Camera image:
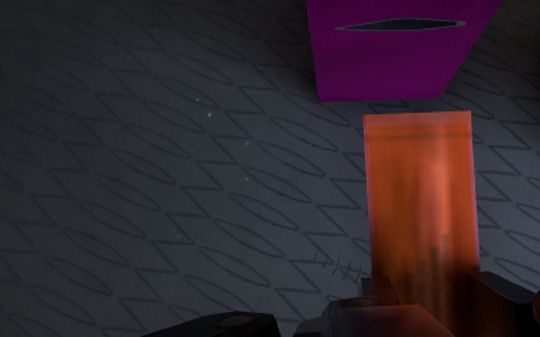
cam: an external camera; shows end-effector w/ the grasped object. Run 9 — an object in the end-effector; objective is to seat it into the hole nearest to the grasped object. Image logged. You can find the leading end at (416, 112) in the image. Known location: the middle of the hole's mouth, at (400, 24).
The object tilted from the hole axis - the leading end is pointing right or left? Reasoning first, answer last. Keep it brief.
Leading end at (416, 112)
30 mm back along its center line: (423, 238)
If it were straight, that would be at (427, 240)
The difference has a component of 3.5 px left
At about 4.34 px/mm, that's 3.5 / 4.34 = 0.8 mm
Its back end leans asin(0.8 / 30) = 2° that way, so its leading end points right
So: right

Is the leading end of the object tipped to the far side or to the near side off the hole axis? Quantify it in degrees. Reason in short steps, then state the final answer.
If it were straight, the object would be seen about 75° from end-on
It's seen about 86° from end-on
Its back end leans 86 - 75 = 11° to the far side, so its leading end points to the near side
So: 11° to the near side

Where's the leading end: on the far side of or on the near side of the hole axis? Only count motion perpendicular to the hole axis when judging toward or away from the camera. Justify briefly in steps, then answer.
Leading end at (416, 112), hole at (400, 24)
Gap along the axis ≈ 21.2 mm
Pushed straight in, it lands at (410, 31)
Its miss has a component of 7.4 px to the far side
Scale that way ≈ 1.66 px/mm
Offset = 7.4 / 1.66 = 4.5 mm
So: far side

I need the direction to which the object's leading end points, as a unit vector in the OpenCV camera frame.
[-0.05, -1.00, 0.06]

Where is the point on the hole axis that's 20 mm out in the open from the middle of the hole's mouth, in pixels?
(406, 103)

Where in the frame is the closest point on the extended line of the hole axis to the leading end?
(406, 108)
